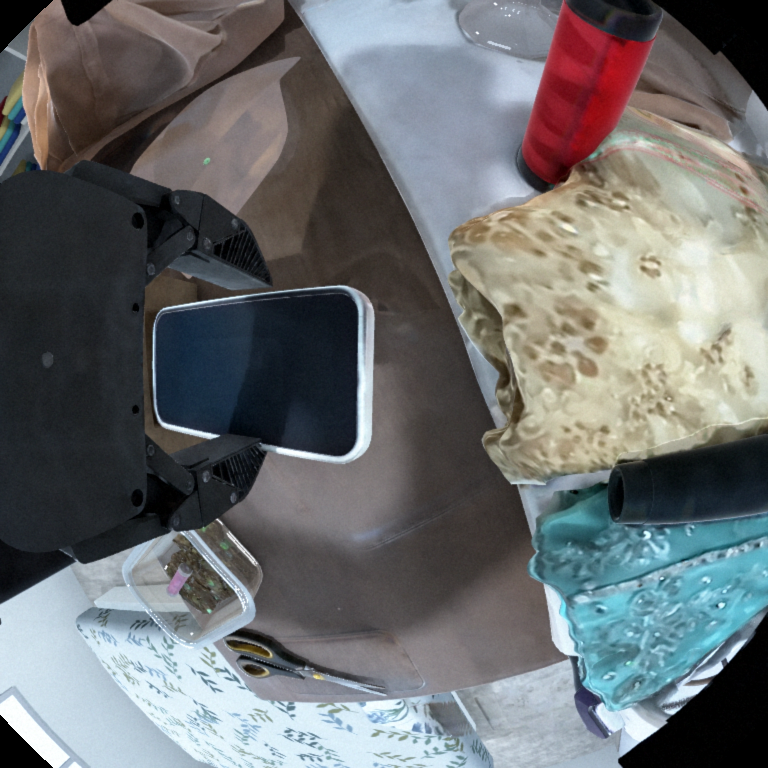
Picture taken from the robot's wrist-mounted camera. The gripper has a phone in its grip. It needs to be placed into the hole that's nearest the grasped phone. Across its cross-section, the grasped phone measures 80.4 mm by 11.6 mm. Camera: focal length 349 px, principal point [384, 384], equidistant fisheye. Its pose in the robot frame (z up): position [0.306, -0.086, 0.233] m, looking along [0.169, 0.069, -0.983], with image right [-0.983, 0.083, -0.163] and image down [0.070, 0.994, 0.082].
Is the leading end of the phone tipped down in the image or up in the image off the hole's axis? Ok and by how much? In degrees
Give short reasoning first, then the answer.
Leading end at [158, 367]
50 mm back along its center line: [201, 369]
If it were straight, that would be at [211, 360]
The difference has a component of 7.6 px down in the image
At about 1.64 px/mm, that's 7.6 / 1.64 = 4.6 mm
Its tail end leans asin(4.6 / 50) = 5° that way, so its leading end points up in the image
Final answer: Up, 5°

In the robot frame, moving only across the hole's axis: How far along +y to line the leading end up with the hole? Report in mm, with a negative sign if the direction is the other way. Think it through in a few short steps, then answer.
Move down in the image ≈ -0.5 mm, along [0.00, 1.00, -0.06]
Move farther from the camera ≈ 0.5 mm, along [0.00, -0.06, -1.00]
y: -0.5 × 1.0 + 0.5 × -0.06 = -0.5 mm
Final answer: -0.5

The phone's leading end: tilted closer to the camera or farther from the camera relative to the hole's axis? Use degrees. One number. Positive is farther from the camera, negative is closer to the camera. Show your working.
If it were straight, the phone would be seen about 44° from end-on
It's seen about 33° from end-on
Its tail end leans 44 - 33 = 11° closer to the camera, so its leading end points farther from the camera
Final answer: 11

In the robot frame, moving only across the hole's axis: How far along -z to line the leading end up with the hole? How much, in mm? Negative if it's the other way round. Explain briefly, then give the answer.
Move down in the image ≈ -0.5 mm, along [0.00, 1.00, -0.06]
Move farther from the camera ≈ 0.5 mm, along [0.00, -0.06, -1.00]
z: -0.5 × -0.06 + 0.5 × -1.0 = -0.5 mm
Final answer: 0.5

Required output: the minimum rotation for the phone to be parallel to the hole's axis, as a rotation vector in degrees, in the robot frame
[0, -11, 6]

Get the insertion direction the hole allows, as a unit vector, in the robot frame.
[1.00, 0.00, 0.00]
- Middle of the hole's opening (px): [154, 367]
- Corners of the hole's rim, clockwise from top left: [144, 307], [159, 309], [168, 424], [154, 428]
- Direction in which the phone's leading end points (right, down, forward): [-0.94, -0.05, 0.34]
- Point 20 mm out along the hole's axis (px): [173, 364]
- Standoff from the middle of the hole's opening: 4.1 mm
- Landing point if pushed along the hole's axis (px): [154, 368]
